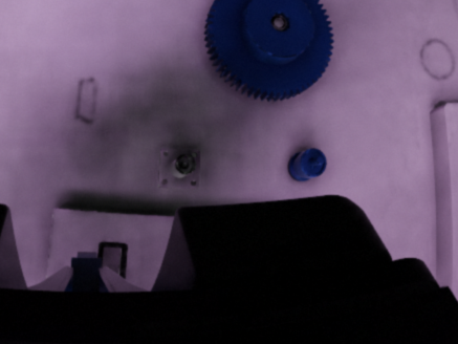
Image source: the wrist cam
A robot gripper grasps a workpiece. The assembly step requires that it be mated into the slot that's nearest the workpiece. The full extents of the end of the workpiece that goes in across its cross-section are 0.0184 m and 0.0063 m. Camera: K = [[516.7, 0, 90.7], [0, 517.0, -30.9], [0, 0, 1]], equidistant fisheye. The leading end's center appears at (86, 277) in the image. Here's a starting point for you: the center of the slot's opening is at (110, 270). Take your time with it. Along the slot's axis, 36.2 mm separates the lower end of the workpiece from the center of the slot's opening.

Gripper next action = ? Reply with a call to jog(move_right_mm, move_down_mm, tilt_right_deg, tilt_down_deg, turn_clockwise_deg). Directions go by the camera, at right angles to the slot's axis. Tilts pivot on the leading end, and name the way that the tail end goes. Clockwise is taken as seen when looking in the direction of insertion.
jog(9.1, 0.8, 0, -13, 4)
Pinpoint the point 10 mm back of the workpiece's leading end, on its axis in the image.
(86, 287)
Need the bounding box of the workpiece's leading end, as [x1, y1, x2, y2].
[77, 251, 96, 302]
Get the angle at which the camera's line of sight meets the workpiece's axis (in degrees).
19.0
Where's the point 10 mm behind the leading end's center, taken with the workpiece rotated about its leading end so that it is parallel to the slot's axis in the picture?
(86, 280)
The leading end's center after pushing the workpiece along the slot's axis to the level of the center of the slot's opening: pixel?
(87, 268)
